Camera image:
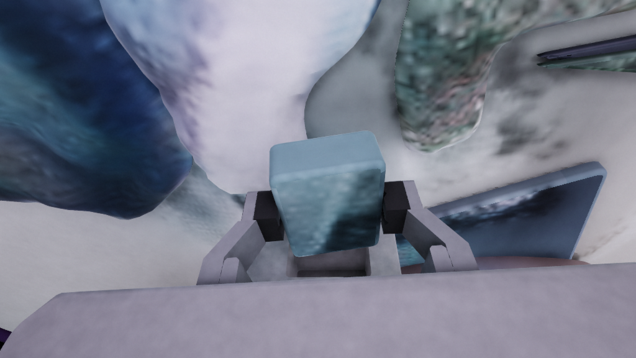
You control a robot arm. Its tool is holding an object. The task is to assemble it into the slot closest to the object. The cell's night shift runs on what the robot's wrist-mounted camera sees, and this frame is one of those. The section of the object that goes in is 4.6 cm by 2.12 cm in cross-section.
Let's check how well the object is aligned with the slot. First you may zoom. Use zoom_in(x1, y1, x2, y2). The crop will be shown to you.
zoom_in(240, 140, 440, 340)
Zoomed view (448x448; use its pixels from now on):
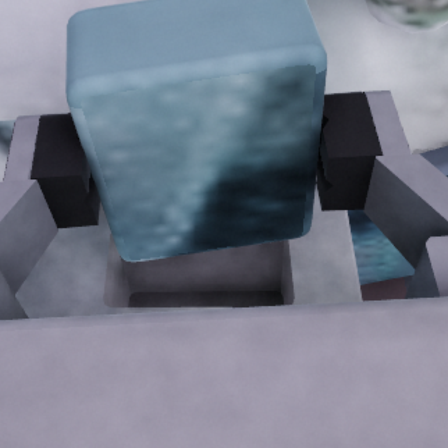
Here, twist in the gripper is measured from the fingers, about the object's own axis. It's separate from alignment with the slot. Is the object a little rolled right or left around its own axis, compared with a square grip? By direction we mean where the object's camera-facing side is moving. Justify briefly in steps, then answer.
Across its leading end, its midline runs from x=122, y=228 to x=298, y=202
Square in the fingers, that would run from x=122, y=221 to x=299, y=209
So it's rolled about 5° right
So: right
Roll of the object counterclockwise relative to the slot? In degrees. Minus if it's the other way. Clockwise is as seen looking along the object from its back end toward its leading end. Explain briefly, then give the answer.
Across its leading end, its midline runs from x=122, y=228 to x=298, y=202
Matched to the slot, that would run from x=123, y=218 to x=300, y=212
So it's rolled about 8° counterclockwise
So: 8
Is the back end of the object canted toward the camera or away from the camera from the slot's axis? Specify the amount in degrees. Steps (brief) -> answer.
If it were straight, the object would be seen about 33° from end-on
It's seen about 32° from end-on
Its back end leans 33 - 32 = 1° toward the camera, so its leading end points away from the camera
So: toward, 1°
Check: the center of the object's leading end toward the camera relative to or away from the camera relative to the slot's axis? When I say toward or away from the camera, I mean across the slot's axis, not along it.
away
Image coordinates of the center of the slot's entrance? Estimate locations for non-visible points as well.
x=197, y=264
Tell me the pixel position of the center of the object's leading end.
x=210, y=215
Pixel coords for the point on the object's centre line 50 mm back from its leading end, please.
x=191, y=76
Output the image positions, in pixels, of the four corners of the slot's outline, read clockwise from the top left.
x=111, y=227, x=287, y=224, x=295, y=306, x=101, y=307
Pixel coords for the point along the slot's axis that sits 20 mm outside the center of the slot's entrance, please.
x=192, y=222
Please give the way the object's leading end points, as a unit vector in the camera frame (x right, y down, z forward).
[0.11, 0.67, 0.73]
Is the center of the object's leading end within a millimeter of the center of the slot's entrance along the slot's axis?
no
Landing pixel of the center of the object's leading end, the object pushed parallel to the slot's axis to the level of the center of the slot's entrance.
x=213, y=247
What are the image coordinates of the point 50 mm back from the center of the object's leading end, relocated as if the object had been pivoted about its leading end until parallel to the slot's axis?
x=198, y=71
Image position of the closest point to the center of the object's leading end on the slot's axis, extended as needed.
x=193, y=233
